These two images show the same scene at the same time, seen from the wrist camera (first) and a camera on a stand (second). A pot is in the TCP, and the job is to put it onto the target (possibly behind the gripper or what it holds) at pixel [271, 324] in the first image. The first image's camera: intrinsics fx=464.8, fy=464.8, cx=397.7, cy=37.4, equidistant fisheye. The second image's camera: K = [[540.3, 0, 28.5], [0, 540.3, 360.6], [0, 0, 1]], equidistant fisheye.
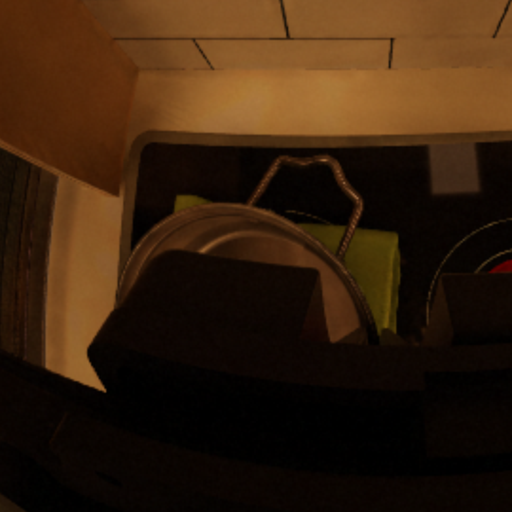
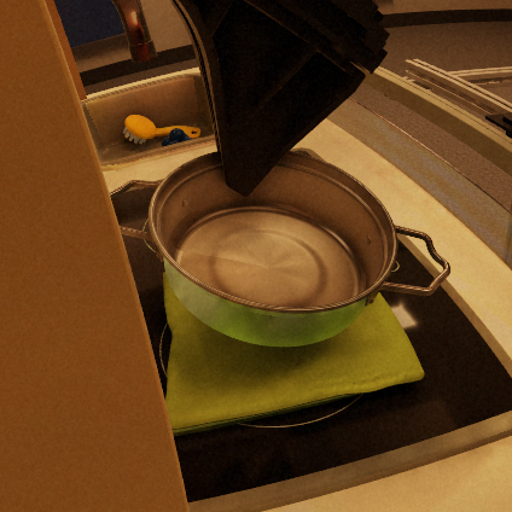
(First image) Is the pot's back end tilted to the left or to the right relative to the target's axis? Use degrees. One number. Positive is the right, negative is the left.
-11
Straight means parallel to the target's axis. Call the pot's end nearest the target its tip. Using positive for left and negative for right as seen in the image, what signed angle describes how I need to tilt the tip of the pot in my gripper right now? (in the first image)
11°
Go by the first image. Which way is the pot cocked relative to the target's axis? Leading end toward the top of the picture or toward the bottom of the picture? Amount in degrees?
Up, 8 degrees
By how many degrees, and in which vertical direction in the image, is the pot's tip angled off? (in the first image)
8° up
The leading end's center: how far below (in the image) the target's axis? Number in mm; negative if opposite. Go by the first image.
-0.4
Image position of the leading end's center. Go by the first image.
(263,329)
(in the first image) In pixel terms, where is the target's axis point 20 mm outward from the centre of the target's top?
(261,328)
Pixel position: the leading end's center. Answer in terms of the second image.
(267,269)
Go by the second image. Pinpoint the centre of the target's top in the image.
(272,315)
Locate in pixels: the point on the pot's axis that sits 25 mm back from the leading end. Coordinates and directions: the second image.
(274,223)
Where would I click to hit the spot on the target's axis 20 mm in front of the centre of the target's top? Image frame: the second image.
(270,278)
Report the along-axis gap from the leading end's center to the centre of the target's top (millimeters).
23.6 mm
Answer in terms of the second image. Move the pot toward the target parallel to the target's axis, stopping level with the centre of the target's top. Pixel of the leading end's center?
(271,313)
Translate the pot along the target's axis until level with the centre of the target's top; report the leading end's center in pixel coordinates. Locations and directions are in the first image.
(275,324)
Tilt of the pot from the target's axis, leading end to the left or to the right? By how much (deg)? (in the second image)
Left, 10 degrees
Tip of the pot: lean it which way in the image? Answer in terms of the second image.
Right
